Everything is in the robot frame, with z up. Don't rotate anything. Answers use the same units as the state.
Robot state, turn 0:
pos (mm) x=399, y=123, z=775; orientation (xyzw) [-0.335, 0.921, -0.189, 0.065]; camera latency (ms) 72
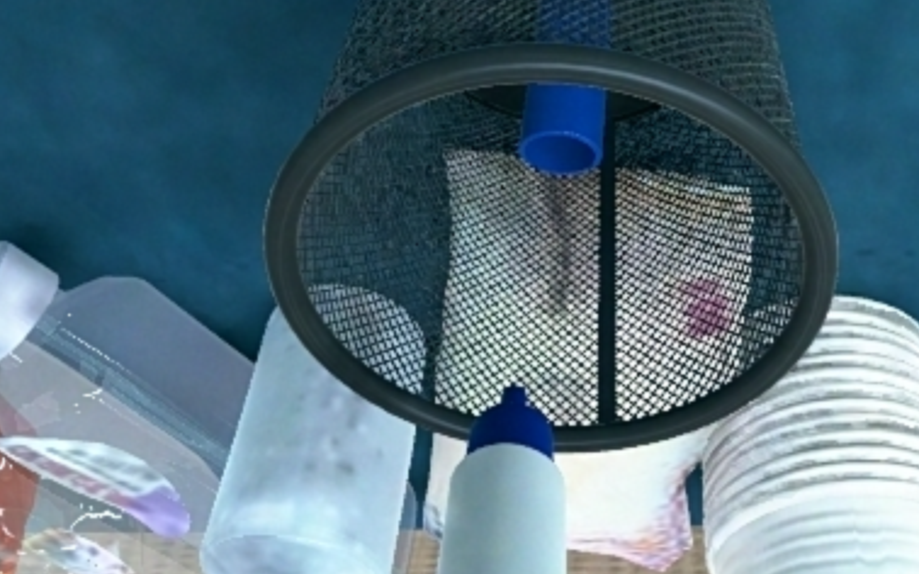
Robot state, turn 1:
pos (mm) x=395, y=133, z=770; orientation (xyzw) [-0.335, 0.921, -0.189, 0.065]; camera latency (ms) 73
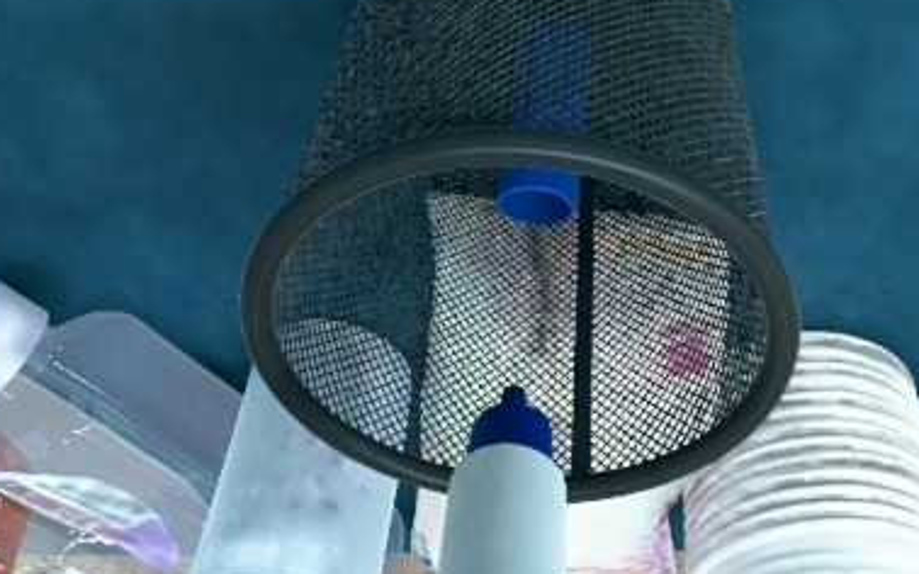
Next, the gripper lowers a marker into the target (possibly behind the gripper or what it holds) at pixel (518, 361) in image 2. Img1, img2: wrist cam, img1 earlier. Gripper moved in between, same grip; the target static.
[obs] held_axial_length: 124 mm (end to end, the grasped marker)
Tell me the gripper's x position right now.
395 mm
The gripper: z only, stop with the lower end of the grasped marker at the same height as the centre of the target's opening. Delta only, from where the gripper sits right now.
x=0, y=0, z=-3
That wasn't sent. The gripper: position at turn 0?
x=399, y=123, z=775
